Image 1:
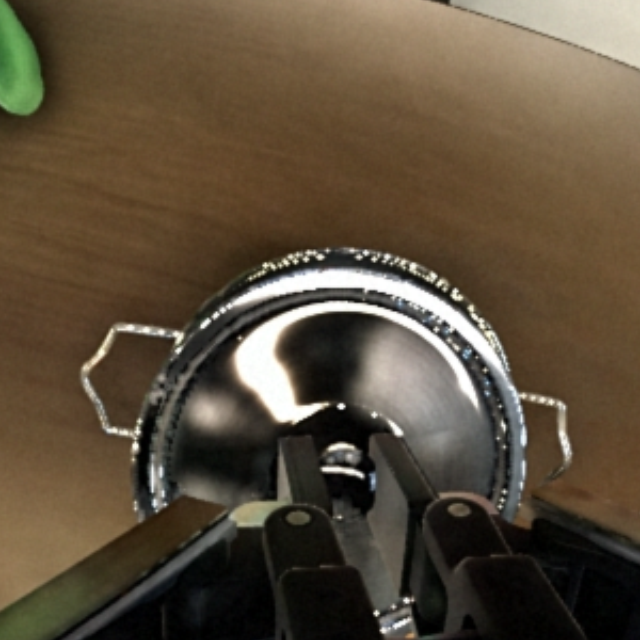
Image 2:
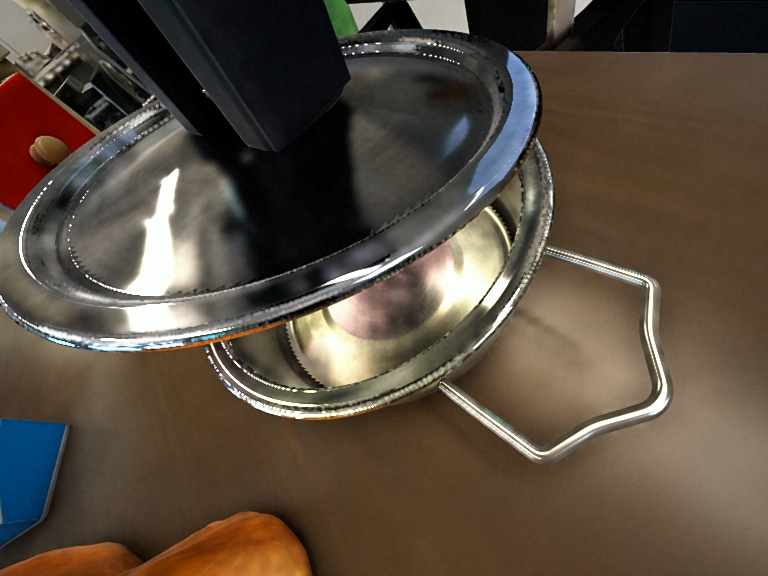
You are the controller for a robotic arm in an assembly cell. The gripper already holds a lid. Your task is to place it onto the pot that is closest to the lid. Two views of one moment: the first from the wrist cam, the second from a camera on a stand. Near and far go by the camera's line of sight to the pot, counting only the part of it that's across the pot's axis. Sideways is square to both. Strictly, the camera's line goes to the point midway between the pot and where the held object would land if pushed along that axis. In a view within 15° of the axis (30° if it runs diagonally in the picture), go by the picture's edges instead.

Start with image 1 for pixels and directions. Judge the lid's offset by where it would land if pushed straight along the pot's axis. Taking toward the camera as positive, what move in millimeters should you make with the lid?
-1 mm
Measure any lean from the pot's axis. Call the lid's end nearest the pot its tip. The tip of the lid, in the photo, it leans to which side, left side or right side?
left
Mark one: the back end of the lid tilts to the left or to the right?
right
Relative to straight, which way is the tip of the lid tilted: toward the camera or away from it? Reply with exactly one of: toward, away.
away
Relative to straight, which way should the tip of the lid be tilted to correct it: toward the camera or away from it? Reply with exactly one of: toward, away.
toward
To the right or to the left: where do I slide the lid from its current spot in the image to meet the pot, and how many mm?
To the right, 1 mm
